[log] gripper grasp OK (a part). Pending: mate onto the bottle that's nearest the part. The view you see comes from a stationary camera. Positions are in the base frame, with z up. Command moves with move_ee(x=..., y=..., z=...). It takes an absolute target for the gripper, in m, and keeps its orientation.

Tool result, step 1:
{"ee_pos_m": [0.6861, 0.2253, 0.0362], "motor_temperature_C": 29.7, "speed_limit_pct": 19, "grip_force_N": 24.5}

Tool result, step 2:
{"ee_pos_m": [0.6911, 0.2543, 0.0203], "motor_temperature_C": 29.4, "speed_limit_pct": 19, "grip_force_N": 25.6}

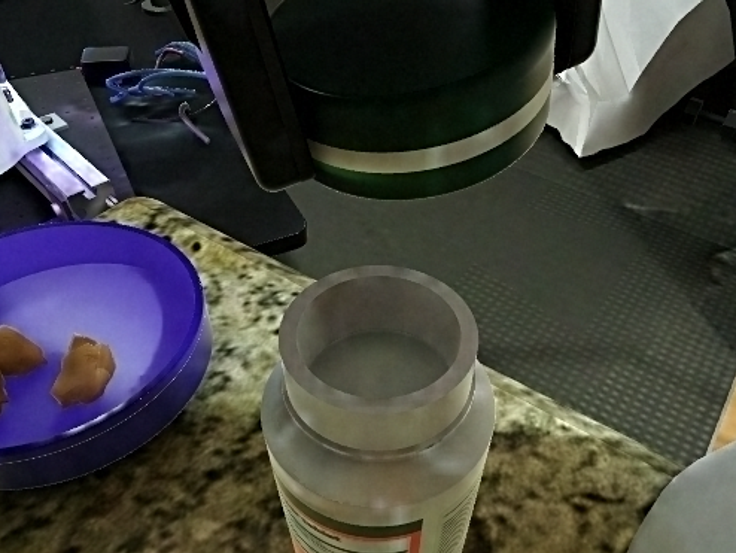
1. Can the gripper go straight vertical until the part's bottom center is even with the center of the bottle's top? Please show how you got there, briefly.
Now at [0.6911, 0.2543, 0.0203]
Move by [0.0000, 0.0000, -0.0390]
x: 0.6911 + 0.0000 = 0.6911
y: 0.2543 + 0.0000 = 0.2543
z: 0.0203 - 0.0390 = -0.0187
Answer: move_ee(x=0.6911, y=0.2543, z=-0.0187)

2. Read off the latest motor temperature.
29.4 C

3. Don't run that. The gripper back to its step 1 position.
move_ee(x=0.6861, y=0.2253, z=0.0362)
